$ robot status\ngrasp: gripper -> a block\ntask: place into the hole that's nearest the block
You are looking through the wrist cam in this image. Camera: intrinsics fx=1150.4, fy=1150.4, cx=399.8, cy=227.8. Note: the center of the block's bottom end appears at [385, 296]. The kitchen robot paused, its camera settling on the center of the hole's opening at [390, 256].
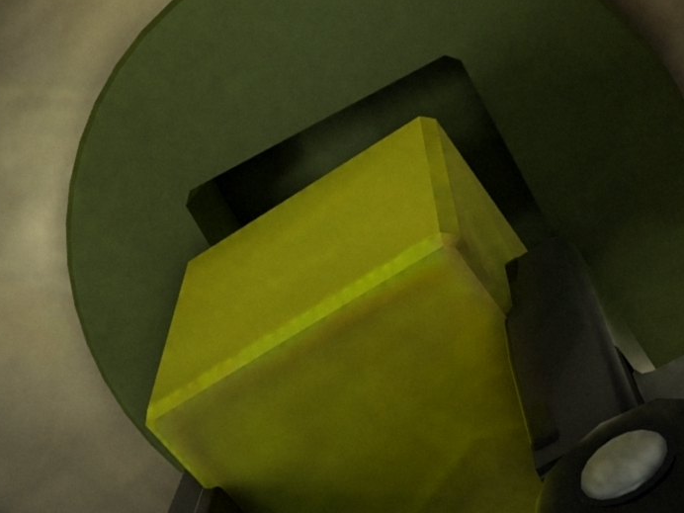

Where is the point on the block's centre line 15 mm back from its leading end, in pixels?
[390, 373]

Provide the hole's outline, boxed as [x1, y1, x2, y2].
[179, 47, 595, 447]

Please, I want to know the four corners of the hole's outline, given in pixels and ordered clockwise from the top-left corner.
[179, 195], [456, 47], [595, 316], [329, 447]

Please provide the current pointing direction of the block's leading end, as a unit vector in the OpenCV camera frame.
[-0.04, -0.43, 0.90]

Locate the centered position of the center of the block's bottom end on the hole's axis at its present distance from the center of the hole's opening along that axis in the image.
[388, 281]

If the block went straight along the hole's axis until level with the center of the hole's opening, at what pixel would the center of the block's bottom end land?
[387, 270]

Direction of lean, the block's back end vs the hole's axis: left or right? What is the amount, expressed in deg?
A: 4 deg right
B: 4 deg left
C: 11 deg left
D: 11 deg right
A

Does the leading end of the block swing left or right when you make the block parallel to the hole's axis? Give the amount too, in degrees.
4 deg right

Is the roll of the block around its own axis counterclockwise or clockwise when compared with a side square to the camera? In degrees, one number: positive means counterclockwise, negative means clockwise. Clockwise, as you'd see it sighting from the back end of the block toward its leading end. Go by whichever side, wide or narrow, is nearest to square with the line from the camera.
30

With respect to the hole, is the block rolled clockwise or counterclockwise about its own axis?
Counterclockwise

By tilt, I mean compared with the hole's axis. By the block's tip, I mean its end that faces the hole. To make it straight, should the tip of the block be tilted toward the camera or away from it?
The tip should be tilted 11° away from the camera.

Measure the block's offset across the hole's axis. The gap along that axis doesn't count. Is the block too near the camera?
No
